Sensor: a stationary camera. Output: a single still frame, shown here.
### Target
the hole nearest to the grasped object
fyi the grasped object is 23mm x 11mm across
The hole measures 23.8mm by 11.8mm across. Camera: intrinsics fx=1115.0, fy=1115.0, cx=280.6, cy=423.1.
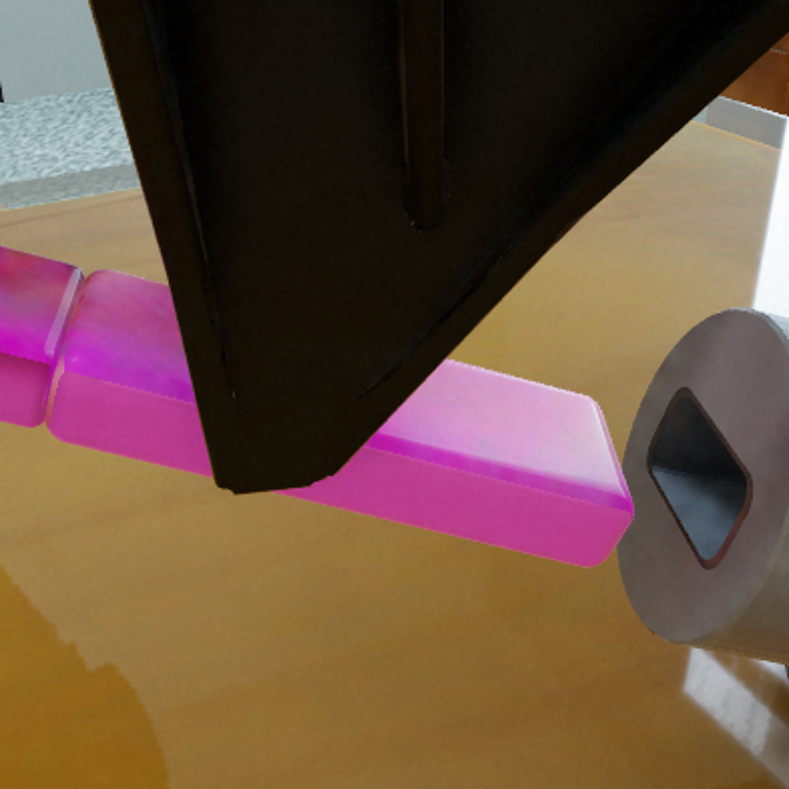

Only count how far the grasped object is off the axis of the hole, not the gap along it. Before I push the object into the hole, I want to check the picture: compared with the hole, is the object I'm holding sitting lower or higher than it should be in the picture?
lower
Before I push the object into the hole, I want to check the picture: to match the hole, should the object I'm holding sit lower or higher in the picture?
higher
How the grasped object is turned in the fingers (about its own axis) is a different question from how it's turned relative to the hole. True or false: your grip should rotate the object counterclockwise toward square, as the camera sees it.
True
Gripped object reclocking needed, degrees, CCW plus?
+6.3°
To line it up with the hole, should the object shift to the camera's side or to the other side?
the other side
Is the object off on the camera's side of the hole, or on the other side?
the camera's side
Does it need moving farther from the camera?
Yes.
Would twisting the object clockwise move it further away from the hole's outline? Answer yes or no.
Yes
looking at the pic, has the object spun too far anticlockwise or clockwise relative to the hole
clockwise
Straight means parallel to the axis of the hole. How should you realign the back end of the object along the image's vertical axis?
Tilt it down
